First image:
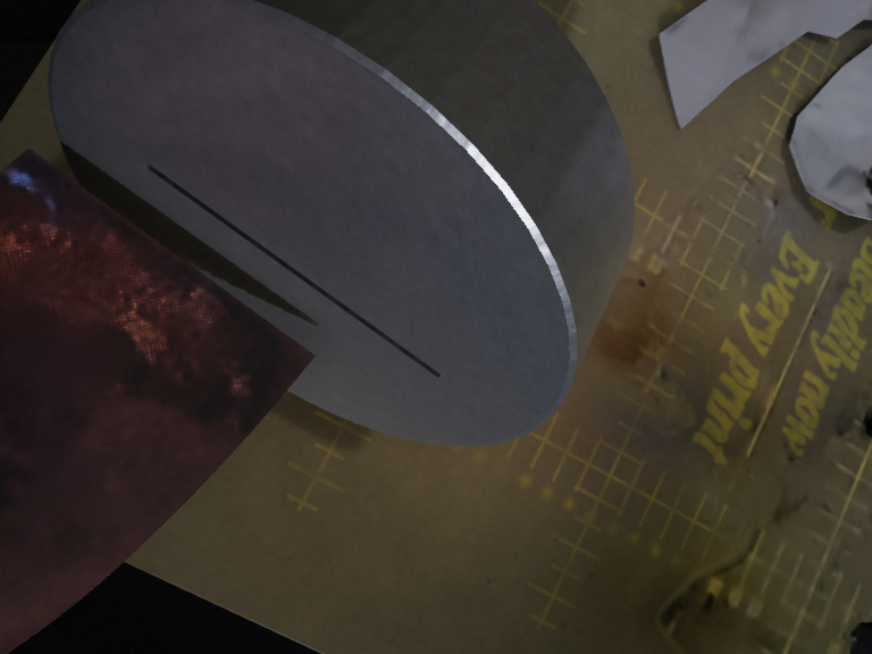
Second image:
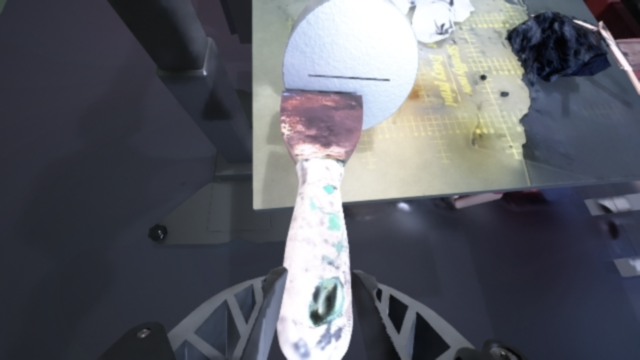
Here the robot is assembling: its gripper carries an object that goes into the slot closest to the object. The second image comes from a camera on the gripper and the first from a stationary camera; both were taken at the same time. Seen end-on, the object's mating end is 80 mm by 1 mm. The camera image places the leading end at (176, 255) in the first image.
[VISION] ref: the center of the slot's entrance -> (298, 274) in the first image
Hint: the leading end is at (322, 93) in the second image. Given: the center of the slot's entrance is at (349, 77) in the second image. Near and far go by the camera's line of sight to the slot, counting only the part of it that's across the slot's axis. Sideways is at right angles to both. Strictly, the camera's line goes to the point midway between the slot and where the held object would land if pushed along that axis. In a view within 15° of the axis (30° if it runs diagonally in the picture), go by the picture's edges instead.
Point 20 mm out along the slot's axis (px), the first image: (248, 338)
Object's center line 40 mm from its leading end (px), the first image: (50, 385)
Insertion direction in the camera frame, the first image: [0.44, -0.73, 0.53]
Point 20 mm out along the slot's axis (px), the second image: (351, 87)
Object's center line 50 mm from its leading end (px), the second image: (321, 121)
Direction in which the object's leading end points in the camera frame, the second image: [0.02, -0.74, 0.67]
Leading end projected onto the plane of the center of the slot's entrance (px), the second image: (322, 89)
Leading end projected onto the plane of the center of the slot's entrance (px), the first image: (195, 234)
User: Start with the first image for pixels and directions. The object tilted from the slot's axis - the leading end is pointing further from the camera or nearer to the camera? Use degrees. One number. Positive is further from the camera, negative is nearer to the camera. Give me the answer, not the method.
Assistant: -1
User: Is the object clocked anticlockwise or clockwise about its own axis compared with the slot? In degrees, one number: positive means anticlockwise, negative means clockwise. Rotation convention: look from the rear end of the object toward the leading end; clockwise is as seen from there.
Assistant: 0
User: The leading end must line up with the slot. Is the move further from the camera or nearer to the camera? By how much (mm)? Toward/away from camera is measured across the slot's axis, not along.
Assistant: Nearer, 17.3 mm
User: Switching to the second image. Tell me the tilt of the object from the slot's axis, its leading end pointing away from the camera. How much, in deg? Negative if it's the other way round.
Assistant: 0
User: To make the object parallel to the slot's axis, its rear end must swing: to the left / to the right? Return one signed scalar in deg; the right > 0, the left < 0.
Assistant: 1
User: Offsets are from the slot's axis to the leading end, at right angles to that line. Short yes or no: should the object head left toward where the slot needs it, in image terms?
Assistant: No
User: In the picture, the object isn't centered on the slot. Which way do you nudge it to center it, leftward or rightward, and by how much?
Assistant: Rightward, 27.9 mm
